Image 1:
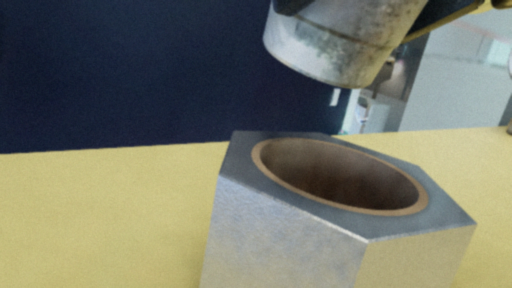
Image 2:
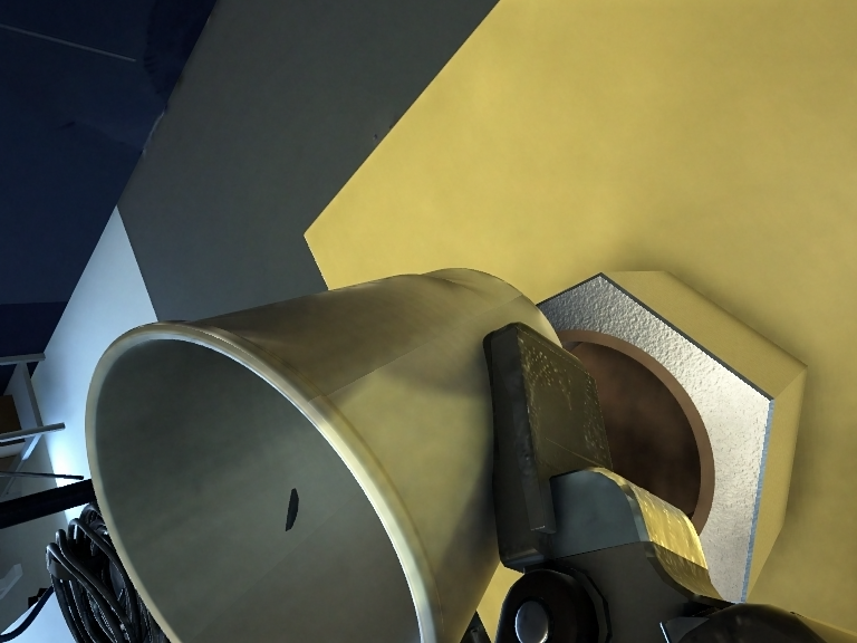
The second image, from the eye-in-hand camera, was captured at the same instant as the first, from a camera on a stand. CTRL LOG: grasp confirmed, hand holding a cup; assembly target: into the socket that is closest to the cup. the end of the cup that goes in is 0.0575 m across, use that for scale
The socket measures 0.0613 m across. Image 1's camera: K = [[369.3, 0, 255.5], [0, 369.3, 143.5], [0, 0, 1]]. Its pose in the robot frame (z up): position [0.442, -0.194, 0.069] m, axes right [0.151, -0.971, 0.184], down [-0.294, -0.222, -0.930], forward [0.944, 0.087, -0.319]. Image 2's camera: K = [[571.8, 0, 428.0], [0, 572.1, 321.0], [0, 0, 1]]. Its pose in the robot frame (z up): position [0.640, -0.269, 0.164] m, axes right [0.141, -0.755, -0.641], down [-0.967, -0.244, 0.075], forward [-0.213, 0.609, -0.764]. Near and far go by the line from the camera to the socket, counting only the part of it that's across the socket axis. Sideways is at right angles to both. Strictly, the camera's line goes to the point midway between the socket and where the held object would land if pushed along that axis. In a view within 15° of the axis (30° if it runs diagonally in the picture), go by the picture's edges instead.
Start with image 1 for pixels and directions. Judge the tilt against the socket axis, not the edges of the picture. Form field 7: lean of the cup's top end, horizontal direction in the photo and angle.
Right, 11°
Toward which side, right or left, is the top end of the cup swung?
right
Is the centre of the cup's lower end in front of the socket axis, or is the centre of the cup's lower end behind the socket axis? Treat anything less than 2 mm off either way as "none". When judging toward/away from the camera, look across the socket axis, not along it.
Behind
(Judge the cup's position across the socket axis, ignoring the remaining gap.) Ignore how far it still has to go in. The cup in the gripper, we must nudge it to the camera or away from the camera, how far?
To the camera, 22.9 mm.
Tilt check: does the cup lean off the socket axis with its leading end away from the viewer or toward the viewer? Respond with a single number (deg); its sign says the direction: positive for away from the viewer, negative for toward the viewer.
10
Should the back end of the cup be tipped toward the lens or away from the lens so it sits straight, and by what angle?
Away from the lens, 10°
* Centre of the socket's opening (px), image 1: (336, 168)
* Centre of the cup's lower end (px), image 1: (315, 62)
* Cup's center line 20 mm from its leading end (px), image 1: (335, 15)
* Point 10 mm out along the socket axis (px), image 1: (343, 144)
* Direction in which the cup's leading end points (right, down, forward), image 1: [-0.32, 0.81, 0.50]
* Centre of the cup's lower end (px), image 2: (472, 368)
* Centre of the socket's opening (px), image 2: (582, 452)
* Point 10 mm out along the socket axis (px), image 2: (566, 462)
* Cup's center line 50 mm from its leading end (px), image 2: (334, 476)
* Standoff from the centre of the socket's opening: 35.6 mm
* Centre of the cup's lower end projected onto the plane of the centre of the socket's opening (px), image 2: (545, 350)
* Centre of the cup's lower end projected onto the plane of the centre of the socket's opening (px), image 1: (296, 141)
